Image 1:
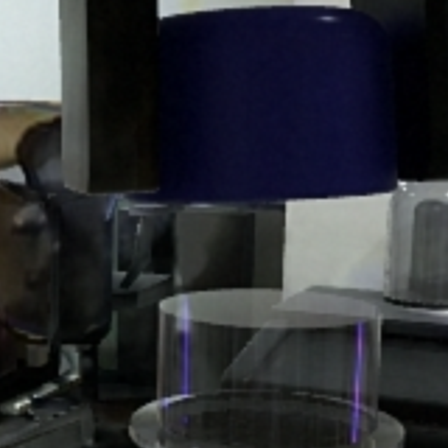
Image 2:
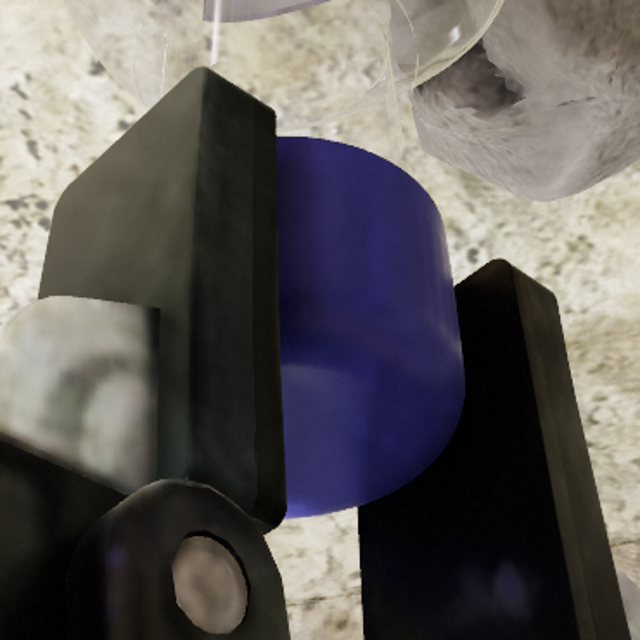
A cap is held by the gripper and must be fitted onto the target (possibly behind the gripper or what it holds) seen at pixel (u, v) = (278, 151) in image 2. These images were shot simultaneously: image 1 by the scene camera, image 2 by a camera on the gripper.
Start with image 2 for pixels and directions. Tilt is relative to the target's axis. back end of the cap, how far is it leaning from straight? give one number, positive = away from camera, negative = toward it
+5°

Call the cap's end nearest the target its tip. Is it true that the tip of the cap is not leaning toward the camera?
No

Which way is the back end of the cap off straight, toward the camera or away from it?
Away from the camera, by 5°.

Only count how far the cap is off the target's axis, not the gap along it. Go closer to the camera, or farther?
Closer.

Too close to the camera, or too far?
Too far.
